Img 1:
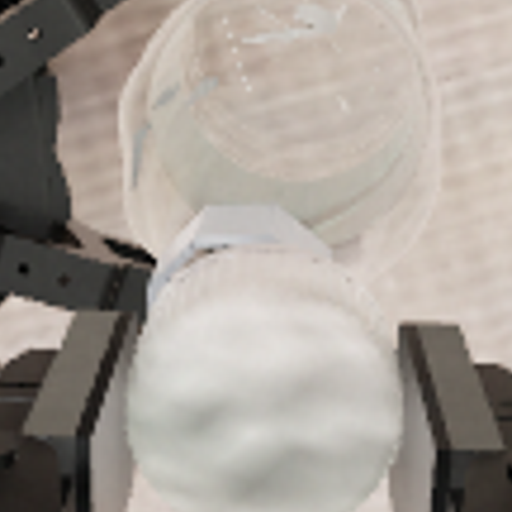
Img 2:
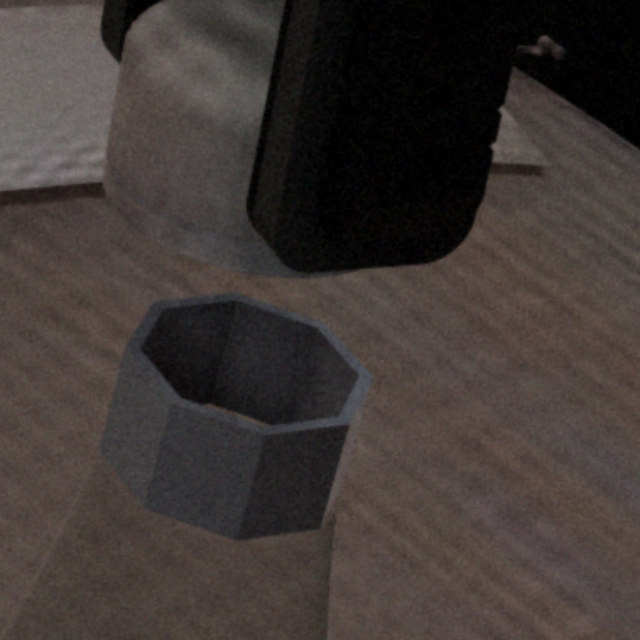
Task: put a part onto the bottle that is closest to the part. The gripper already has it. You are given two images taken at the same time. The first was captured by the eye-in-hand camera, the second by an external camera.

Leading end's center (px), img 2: (254, 200)
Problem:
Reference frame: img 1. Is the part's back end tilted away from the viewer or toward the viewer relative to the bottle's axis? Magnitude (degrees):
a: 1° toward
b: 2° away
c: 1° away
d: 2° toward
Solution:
d
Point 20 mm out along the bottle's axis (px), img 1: (223, 385)
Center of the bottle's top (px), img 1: (238, 321)
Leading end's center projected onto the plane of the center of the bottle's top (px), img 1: (275, 312)
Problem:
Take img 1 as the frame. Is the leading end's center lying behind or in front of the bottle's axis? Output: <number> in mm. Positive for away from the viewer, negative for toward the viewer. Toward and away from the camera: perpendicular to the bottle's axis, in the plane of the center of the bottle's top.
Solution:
-2.3
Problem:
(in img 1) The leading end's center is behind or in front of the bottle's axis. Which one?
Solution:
In front
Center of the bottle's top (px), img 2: (250, 362)
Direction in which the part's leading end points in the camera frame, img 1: [0.00, -0.27, 0.96]
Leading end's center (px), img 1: (265, 365)
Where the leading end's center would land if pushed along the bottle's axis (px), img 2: (218, 336)
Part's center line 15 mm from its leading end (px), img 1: (263, 416)
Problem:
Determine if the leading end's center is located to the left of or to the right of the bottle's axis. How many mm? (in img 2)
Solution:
Left, 3.8 mm
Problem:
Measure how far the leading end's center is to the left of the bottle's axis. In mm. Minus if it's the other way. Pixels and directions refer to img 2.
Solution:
3.8
